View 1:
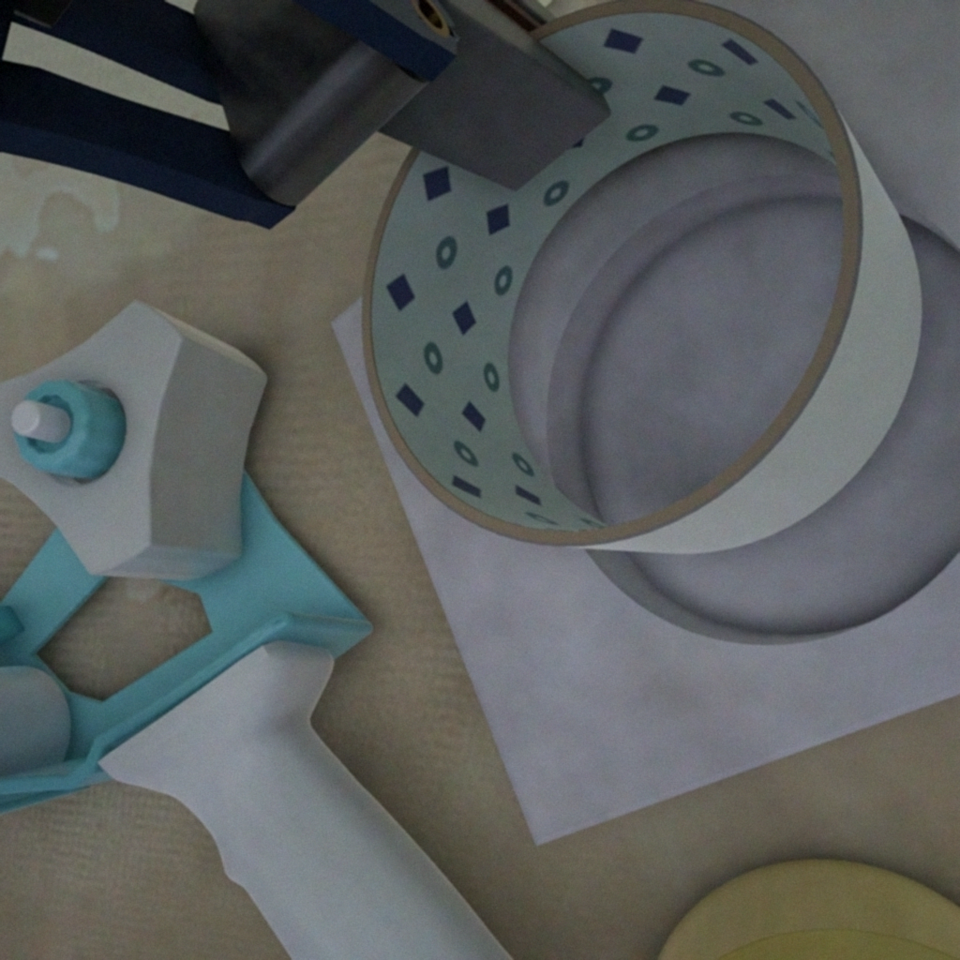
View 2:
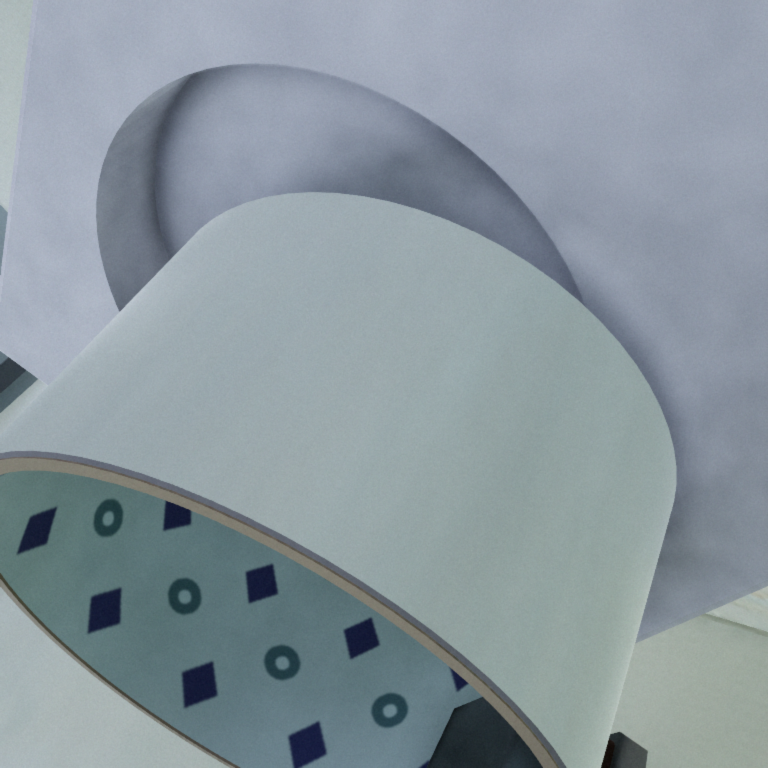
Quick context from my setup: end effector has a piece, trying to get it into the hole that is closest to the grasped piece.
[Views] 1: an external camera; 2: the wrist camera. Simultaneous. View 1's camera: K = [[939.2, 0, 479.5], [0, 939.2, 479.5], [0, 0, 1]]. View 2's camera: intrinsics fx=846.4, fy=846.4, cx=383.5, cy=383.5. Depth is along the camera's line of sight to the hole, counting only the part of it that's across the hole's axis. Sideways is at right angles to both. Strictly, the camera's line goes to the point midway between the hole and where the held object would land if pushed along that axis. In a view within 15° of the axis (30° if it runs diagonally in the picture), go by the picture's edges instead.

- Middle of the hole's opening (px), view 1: [746, 410]
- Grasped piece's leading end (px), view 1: [683, 336]
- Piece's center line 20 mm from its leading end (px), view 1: [639, 310]
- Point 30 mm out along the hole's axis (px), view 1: [680, 395]
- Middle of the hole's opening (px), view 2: [324, 341]
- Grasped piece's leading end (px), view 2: [398, 425]
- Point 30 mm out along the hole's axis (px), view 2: [216, 473]
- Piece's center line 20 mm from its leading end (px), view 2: [338, 529]
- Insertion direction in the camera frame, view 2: [0.43, -0.62, 0.65]
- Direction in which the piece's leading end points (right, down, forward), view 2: [0.42, -0.68, 0.61]
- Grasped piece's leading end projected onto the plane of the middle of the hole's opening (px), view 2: [415, 398]
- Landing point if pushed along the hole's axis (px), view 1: [697, 340]

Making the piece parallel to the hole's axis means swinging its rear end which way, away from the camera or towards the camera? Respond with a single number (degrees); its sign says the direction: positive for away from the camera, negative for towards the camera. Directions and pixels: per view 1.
0

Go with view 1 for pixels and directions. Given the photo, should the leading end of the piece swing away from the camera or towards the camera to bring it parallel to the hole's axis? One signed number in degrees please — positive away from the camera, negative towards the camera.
0

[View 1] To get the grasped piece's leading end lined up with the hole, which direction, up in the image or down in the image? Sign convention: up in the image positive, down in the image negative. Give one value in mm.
-9.8

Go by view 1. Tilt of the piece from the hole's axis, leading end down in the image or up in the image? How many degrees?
4° down

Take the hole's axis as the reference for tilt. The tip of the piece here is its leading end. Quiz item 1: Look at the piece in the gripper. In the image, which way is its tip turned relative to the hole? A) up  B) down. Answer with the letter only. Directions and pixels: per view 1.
B

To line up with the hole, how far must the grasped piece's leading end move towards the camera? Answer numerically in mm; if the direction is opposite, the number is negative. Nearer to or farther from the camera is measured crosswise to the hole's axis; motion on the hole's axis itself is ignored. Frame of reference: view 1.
13.6

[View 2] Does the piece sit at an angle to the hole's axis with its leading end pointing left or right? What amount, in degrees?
3° left

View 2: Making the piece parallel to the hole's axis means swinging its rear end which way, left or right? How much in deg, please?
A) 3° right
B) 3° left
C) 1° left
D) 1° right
B
